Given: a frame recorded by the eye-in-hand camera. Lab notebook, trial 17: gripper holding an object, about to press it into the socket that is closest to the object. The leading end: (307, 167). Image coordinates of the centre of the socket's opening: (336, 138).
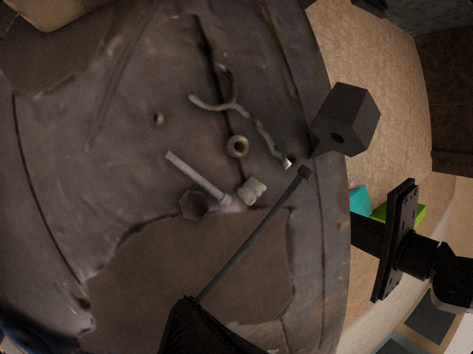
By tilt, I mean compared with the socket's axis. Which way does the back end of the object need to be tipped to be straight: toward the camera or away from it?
The back end needs to be tipped toward the camera.
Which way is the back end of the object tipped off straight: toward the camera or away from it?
The back end is tipped away from the camera.
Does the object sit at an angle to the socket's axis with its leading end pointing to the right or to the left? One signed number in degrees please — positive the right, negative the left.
4
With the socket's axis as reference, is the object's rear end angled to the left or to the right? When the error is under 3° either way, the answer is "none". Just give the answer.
Left
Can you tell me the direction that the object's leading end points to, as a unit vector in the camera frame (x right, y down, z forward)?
[0.60, -0.80, -0.03]
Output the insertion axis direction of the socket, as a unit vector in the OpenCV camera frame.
[0.56, -0.82, 0.08]
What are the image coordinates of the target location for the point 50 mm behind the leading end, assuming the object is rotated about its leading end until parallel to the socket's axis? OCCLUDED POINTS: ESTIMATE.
(250, 255)
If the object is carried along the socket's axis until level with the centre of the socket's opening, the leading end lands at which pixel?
(327, 131)
